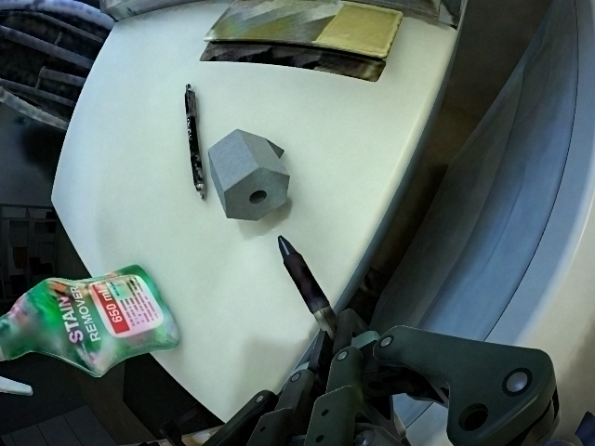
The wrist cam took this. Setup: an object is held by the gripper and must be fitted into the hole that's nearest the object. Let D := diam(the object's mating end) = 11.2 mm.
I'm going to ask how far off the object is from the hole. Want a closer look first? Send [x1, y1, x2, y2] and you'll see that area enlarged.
[190, 150, 340, 300]
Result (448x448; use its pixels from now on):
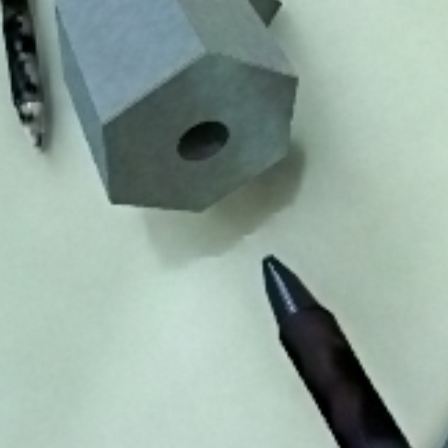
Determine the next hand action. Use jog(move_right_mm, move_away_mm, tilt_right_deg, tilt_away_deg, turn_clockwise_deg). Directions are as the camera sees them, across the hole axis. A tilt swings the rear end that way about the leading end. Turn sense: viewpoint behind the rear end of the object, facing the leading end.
jog(-0.5, -2.2, -1, -4, 0)
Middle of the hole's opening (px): (203, 141)
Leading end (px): (267, 259)
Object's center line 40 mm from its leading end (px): (367, 438)
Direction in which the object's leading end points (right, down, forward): [-0.46, -0.76, 0.45]
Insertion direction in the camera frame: [-0.44, -0.74, 0.51]
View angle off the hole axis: 50 degrees
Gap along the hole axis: 32 mm
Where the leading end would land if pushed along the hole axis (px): (208, 146)
